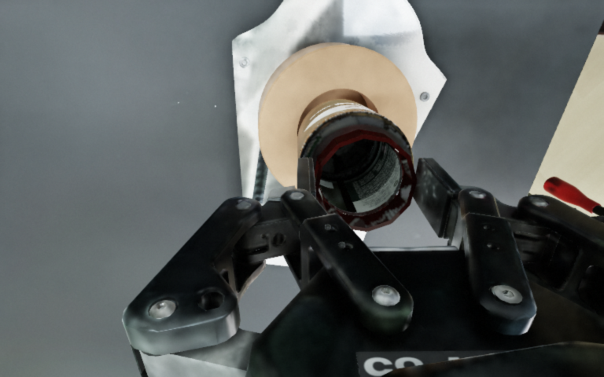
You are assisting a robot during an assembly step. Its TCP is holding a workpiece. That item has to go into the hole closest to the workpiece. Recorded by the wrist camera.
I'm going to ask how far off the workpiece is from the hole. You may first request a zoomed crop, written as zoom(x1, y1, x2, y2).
zoom(180, 40, 440, 300)
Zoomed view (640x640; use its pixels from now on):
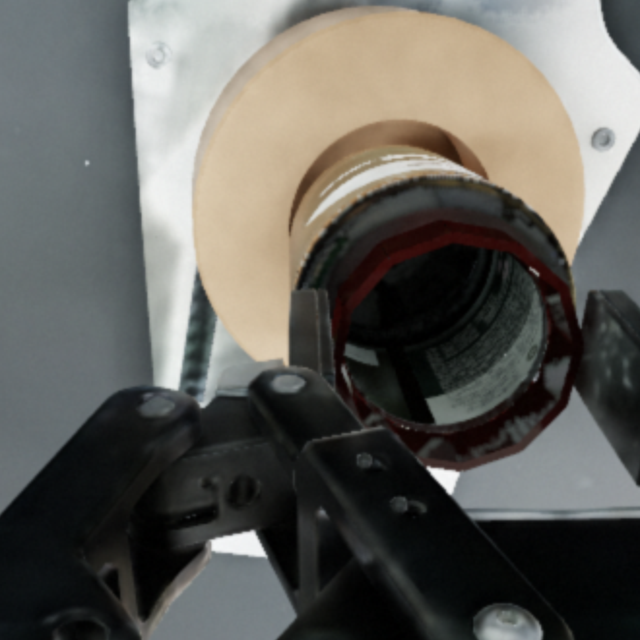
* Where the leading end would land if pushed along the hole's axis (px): [384, 240]
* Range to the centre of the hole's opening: 27.9 cm
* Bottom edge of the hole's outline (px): [388, 323]
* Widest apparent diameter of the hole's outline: 213 px
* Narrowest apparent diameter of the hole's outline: 195 px
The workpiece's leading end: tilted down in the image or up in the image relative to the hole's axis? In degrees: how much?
6 degrees down
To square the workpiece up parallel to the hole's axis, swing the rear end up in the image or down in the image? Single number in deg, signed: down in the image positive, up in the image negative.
6
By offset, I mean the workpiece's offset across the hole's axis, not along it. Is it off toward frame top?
No
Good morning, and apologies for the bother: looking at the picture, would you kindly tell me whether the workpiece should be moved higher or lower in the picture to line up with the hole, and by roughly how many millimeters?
Higher, by 4.6 mm
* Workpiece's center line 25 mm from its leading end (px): [399, 262]
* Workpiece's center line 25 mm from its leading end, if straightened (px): [407, 272]
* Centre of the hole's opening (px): [393, 226]
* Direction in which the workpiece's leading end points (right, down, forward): [-0.02, -0.32, 0.95]
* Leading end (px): [388, 246]
